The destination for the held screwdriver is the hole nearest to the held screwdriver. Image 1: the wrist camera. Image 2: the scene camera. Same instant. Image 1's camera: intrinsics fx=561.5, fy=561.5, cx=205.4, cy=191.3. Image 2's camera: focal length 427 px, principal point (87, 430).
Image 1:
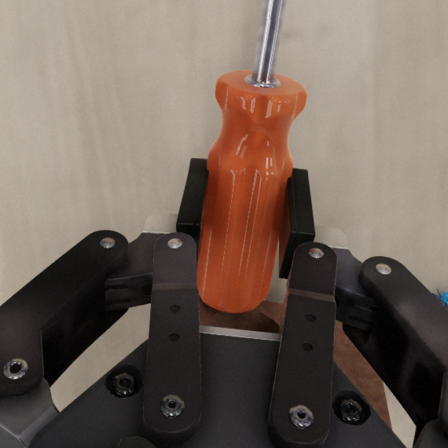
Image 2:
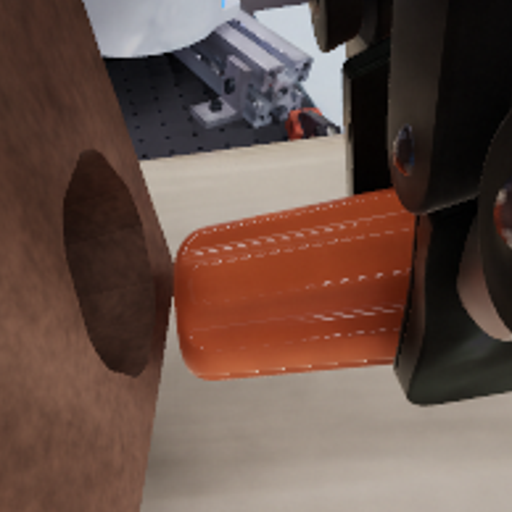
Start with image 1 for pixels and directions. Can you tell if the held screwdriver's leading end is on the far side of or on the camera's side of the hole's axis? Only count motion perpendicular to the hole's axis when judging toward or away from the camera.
Far side

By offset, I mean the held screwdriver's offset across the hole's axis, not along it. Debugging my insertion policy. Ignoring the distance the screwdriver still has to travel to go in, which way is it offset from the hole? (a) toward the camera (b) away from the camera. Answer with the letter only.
b

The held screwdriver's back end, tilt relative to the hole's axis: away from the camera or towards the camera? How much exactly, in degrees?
6 degrees away

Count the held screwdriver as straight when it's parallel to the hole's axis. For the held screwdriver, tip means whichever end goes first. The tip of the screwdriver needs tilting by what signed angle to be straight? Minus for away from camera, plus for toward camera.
-6°

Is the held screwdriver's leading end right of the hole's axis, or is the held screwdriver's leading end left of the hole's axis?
Left

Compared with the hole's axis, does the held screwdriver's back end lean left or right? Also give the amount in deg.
7 degrees left
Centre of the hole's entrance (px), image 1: (246, 344)
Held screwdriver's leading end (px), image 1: (229, 294)
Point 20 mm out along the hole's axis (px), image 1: (260, 307)
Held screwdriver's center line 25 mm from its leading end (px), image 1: (237, 241)
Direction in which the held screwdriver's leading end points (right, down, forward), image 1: [-0.10, 0.88, 0.46]
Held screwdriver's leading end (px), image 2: (179, 312)
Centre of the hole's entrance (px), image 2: (119, 272)
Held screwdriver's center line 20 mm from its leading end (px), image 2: (289, 296)
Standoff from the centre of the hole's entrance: 0.39 cm
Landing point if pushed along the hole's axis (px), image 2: (160, 315)
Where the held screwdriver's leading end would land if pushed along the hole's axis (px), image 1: (227, 301)
